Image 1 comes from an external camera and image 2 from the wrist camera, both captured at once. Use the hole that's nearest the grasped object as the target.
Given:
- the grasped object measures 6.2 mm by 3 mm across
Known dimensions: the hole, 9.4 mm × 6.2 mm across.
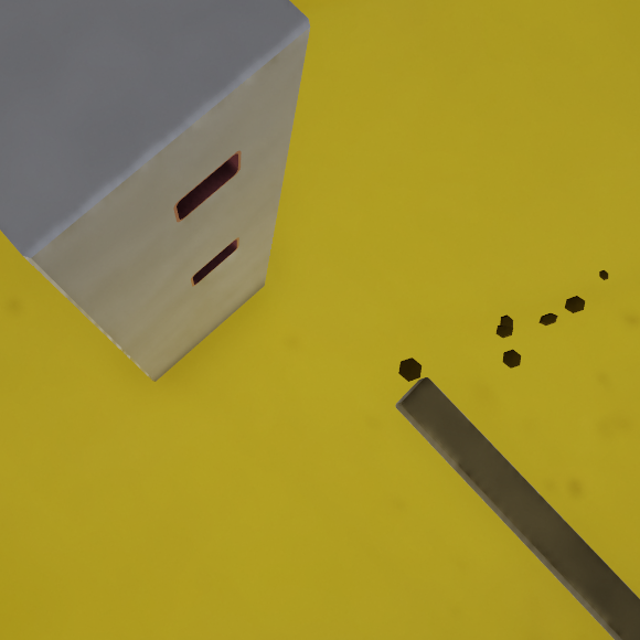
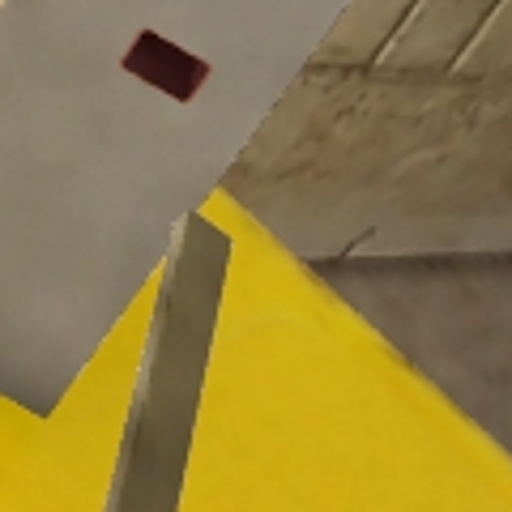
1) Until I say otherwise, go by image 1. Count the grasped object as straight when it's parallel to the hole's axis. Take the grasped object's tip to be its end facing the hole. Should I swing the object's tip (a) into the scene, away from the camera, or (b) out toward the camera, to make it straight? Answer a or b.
a
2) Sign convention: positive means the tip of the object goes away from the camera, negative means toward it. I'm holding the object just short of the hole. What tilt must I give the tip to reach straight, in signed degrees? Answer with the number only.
5
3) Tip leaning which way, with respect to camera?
Toward the camera.
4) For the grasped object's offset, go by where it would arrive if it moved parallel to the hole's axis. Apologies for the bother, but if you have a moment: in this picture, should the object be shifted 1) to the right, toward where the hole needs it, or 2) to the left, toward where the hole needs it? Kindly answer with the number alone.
2
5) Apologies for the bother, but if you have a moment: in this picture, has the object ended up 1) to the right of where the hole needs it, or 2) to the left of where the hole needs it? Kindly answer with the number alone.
1
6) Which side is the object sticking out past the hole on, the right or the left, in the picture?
right
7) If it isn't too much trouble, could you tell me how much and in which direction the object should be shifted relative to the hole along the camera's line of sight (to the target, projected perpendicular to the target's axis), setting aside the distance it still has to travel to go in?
2 mm away from the camera
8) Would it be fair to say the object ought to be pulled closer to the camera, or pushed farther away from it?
pushed
